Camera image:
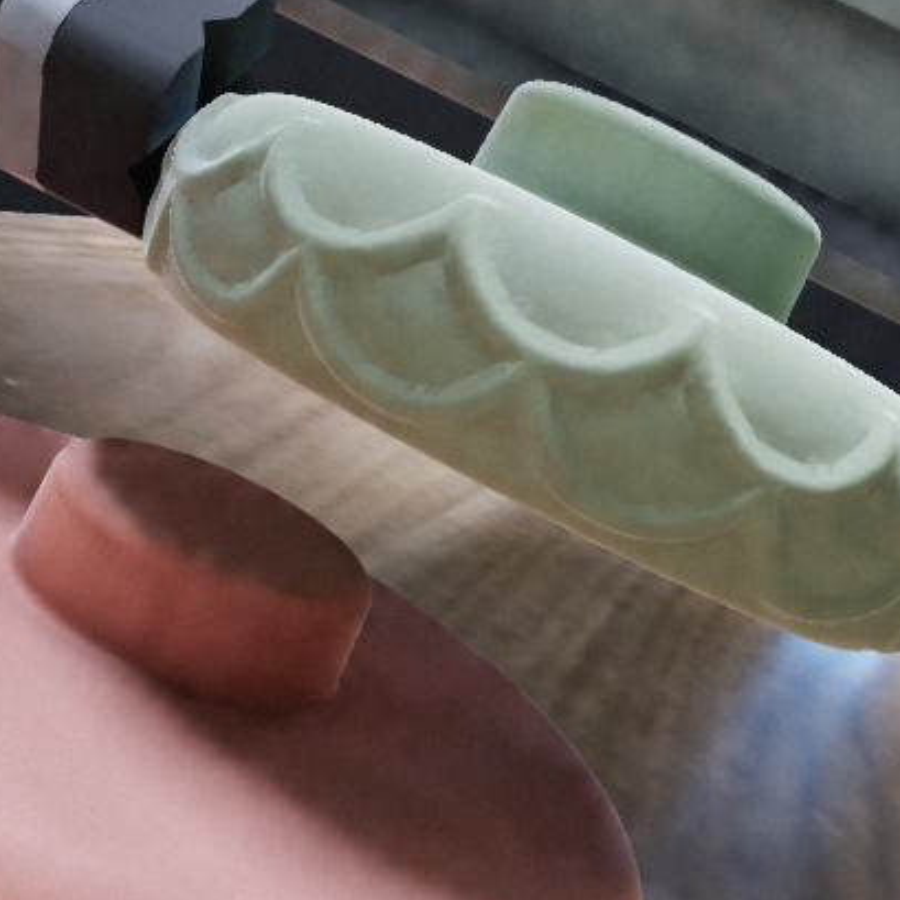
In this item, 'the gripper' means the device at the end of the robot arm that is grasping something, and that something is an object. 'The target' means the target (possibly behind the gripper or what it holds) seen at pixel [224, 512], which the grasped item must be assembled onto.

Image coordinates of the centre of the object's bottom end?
(508, 471)
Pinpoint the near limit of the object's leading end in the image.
(526, 515)
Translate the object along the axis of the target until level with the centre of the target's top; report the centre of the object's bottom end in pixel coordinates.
(444, 594)
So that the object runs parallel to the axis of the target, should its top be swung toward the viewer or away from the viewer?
toward
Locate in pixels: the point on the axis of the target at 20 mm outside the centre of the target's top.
(339, 270)
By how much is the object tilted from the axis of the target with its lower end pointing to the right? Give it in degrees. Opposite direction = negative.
-1
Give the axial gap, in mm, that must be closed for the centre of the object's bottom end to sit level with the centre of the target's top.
11.1 mm
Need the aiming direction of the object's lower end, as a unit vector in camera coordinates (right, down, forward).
[-0.46, 0.88, 0.10]
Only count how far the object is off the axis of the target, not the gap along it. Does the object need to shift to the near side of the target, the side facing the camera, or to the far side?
near
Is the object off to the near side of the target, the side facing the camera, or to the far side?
far
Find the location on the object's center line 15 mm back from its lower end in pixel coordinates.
(600, 296)
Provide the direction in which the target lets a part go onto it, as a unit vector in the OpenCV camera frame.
[-0.44, 0.87, 0.24]
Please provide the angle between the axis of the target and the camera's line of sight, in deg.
73
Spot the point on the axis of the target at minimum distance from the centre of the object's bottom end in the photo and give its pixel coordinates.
(287, 380)
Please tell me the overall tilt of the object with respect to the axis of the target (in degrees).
8
